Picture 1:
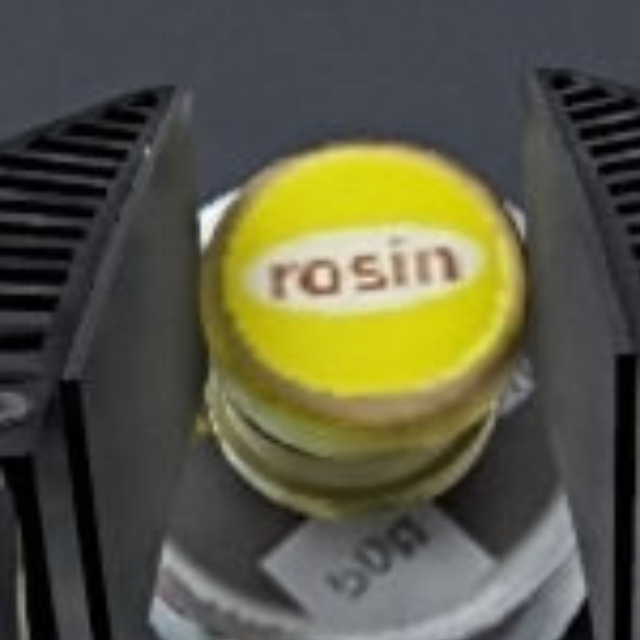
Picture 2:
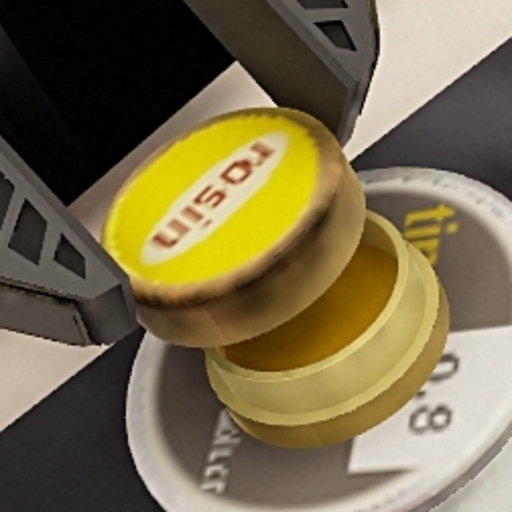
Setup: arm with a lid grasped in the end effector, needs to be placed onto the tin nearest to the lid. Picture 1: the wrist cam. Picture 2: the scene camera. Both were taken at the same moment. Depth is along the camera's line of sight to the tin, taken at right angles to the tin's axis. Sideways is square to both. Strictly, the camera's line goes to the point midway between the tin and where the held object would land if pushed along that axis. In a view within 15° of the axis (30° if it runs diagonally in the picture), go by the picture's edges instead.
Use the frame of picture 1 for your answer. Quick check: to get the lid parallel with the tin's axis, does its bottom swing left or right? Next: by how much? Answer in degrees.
Right, 1.1 degrees
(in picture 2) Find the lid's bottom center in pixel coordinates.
(243, 242)
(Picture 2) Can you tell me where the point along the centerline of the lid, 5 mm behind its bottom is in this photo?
(225, 214)
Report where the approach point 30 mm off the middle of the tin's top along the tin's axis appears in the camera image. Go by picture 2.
(193, 105)
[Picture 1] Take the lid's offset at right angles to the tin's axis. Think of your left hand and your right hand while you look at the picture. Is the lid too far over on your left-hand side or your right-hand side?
It's too far over on the right-hand side.
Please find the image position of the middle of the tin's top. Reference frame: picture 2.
(299, 288)
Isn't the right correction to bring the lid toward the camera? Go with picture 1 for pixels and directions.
No
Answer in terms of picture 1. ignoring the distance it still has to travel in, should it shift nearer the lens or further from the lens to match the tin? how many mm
further from the lens, 2.8 mm
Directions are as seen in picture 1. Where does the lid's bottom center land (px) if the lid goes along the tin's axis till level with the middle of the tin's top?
(371, 357)
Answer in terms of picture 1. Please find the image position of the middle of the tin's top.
(346, 335)
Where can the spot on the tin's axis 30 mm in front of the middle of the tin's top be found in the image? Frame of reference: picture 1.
(324, 164)
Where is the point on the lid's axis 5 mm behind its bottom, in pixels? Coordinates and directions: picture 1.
(365, 287)
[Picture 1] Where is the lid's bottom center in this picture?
(366, 314)
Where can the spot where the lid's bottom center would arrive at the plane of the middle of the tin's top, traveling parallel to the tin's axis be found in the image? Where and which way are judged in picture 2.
(272, 291)
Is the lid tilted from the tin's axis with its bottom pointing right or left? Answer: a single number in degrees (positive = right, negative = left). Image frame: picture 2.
1.2
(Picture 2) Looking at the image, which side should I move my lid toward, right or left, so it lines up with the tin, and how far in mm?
Right, 2.9 mm
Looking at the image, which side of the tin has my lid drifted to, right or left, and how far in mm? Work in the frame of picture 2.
Left, 2.9 mm
